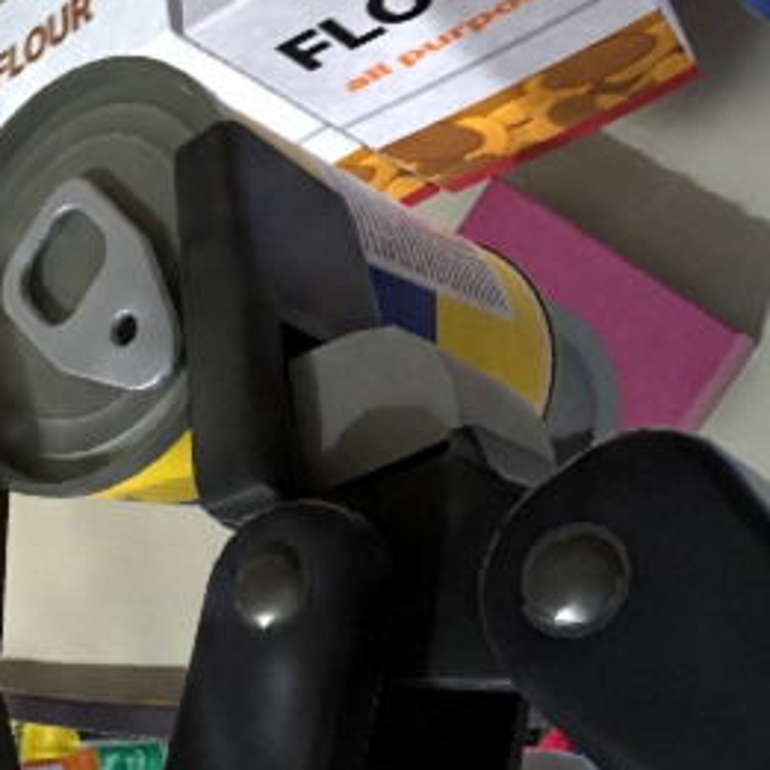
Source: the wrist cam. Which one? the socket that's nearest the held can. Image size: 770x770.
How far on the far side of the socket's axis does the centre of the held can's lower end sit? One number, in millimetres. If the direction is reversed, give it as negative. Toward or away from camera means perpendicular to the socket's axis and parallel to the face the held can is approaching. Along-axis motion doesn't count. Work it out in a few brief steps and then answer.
Leading end at (427, 376), socket at (496, 419)
Gap along the axis ≈ 69.1 mm
Pushed straight in, it lands at (551, 400)
Its miss has a component of 49.2 px to the near side
Scale that way ≈ 3.56 px/mm
Offset = 49.2 / 3.56 = 13.8 mm
Answer: -13.8
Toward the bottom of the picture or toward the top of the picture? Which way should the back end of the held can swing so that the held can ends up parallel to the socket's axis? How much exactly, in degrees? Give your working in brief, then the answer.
Leading end at (427, 376)
50 mm back along its center line: (273, 335)
If it were straight, that would be at (269, 338)
The difference has a component of 3.3 px toward the top of the picture
At about 6.77 px/mm, that's 3.3 / 6.77 = 0.5 mm
Its back end leans asin(0.5 / 50) = 1° that way, so its leading end points toward the bottom of the picture
Answer: down, 1 deg
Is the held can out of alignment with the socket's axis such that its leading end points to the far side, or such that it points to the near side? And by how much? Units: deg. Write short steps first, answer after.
If it were straight, the held can would be seen about 28° from end-on
It's seen about 27° from end-on
Its back end leans 28 - 27 = 1° to the near side, so its leading end points to the far side
Answer: far side, 1 deg
